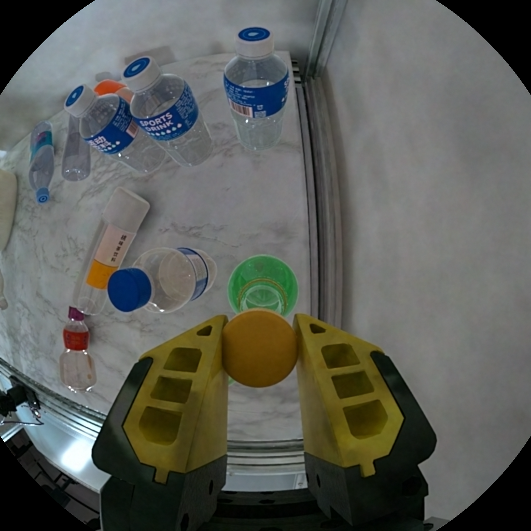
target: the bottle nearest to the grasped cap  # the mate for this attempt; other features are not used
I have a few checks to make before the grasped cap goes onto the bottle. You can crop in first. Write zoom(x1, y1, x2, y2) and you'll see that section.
zoom(180, 230, 350, 400)
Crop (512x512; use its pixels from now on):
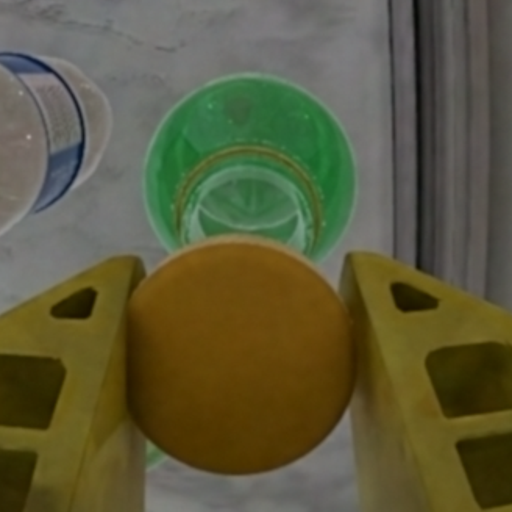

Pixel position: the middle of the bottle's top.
x=247, y=235

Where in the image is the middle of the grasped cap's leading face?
x=237, y=343

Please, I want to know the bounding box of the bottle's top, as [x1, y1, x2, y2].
[181, 169, 313, 297]

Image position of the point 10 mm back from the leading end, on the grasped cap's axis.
x=235, y=361

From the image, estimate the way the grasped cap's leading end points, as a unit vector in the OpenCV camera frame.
[-0.01, 0.14, 0.99]

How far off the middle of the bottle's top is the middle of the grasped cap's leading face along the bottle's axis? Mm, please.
Hard to tell when looking along the axis: roughly 29 to 42 mm. A look from the side would settle it.

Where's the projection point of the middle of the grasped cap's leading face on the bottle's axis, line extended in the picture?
x=243, y=303

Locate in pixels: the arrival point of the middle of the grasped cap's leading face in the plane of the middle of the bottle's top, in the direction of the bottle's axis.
x=242, y=264

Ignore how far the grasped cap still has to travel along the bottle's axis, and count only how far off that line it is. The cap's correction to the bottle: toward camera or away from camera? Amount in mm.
Toward camera, 5.9 mm.

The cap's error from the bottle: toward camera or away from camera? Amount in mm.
Away from camera, 5.9 mm.

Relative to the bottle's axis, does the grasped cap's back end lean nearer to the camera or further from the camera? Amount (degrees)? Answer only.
Nearer, 11°

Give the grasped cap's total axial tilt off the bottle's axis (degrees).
11°
